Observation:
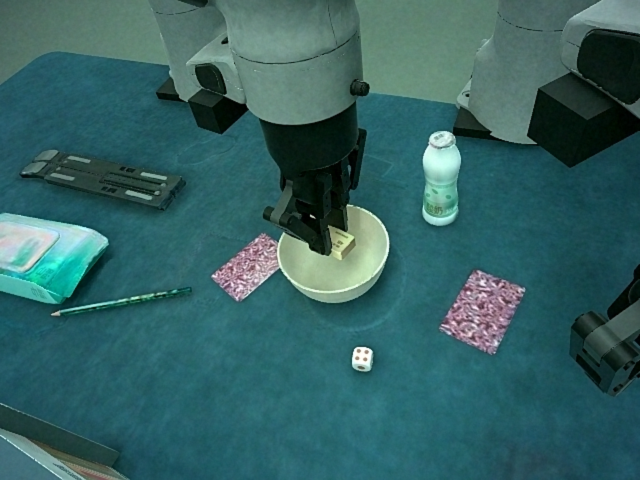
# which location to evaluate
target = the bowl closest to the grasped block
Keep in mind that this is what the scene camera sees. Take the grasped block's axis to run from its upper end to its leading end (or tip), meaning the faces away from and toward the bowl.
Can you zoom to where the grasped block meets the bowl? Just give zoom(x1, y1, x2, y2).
zoom(230, 110, 460, 340)
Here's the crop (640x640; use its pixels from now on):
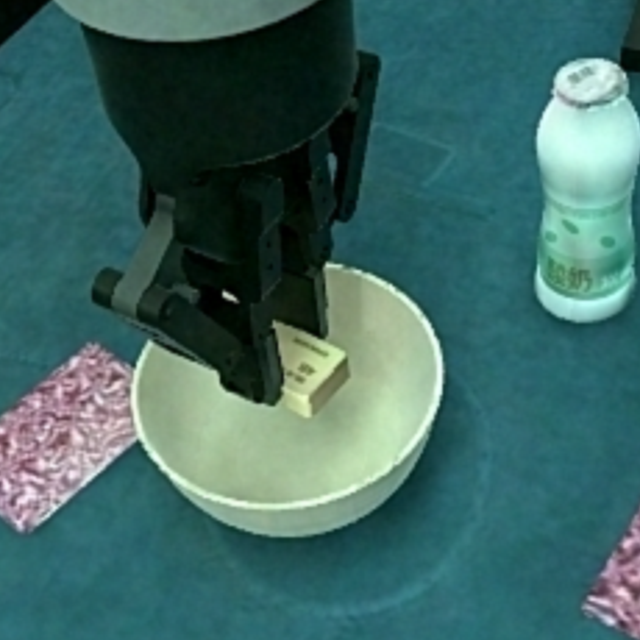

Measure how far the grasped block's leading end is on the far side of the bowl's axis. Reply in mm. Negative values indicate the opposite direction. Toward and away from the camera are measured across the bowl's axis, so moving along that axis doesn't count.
-1.5

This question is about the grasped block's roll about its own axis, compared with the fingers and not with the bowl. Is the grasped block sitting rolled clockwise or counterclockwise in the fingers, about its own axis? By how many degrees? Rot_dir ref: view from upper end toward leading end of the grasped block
clockwise, 7°
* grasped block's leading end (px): [285, 374]
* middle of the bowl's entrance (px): [284, 375]
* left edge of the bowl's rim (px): [137, 406]
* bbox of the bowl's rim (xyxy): [137, 265, 435, 502]
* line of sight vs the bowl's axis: 39°
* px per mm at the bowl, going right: 2.7
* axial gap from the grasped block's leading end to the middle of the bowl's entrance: 2.2 mm
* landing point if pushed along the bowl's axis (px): [286, 378]
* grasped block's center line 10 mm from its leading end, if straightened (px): [282, 357]
